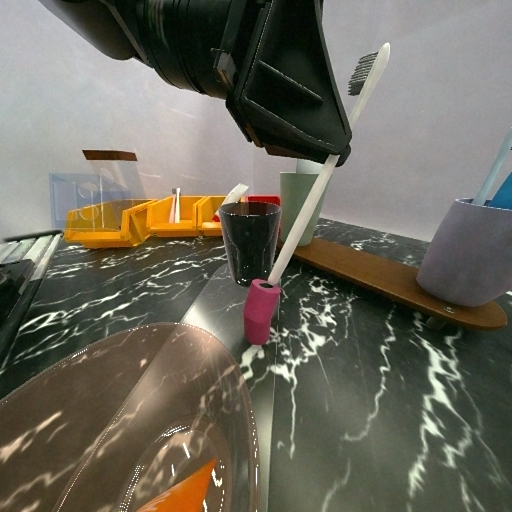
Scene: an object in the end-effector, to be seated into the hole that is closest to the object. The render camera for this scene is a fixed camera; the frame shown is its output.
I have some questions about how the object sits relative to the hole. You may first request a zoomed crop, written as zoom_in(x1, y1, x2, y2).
zoom_in(220, 230, 320, 330)
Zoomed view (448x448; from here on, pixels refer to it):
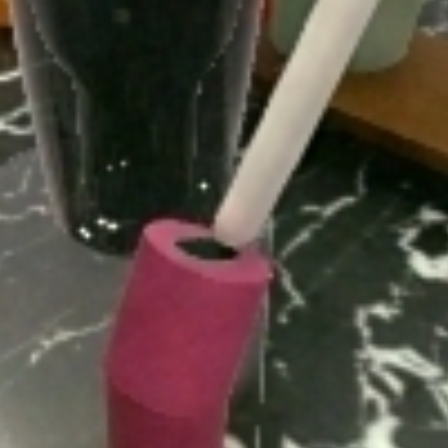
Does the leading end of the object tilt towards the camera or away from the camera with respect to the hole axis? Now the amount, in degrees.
Away, 5°
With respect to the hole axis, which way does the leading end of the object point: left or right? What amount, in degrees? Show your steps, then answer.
Leading end at (228,244)
50 mm back along its center line: (333,29)
If it were straight, that would be at (304,19)
The difference has a component of 30.0 px right
At about 5.1 px/mm, that's 30.0 / 5.1 = 5.9 mm
Its rear end leans asin(5.9 / 50) = 7° that way, so its leading end points left
Final answer: Left, 7°
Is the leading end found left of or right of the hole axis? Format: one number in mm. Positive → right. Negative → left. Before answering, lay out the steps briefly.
Leading end at (228,244), hole at (207,249)
Gap along the axis ≈ 2.3 mm
Pushed straight in, it lands at (225,254)
Its miss has a component of 18.3 px right
Scale that way ≈ 4.7 px/mm
Offset = 18.3 / 4.7 = 3.9 mm
Final answer: 3.9
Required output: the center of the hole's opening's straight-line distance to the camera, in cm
14.6 cm
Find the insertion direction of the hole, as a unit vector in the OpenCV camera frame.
[-0.29, 0.94, 0.16]
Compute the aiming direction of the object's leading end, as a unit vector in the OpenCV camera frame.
[-0.38, 0.89, 0.25]
